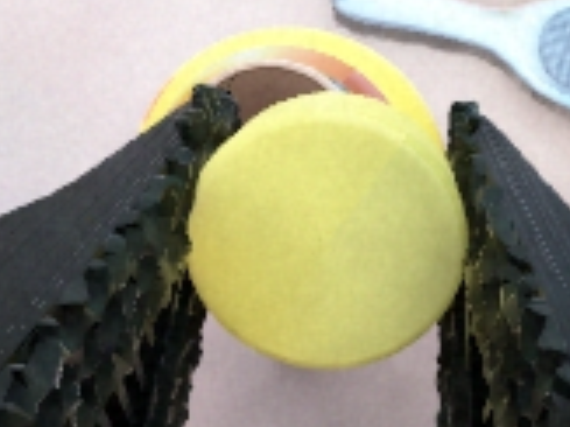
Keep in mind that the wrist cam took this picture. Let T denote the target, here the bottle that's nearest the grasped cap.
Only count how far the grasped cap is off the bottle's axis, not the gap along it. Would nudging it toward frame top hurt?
No
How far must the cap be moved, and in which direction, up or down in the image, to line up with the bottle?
10 mm up
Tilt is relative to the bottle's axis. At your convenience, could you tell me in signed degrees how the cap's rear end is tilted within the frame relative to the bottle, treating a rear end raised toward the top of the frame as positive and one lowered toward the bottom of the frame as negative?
-15°
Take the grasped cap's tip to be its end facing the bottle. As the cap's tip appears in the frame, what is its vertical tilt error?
Tip tilted up
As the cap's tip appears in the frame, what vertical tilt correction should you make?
Tip tilted down
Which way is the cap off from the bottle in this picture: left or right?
right
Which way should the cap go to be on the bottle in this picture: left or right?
left
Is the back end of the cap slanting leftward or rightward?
It slants leftward.
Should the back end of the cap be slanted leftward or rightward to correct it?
It should be slanted rightward.
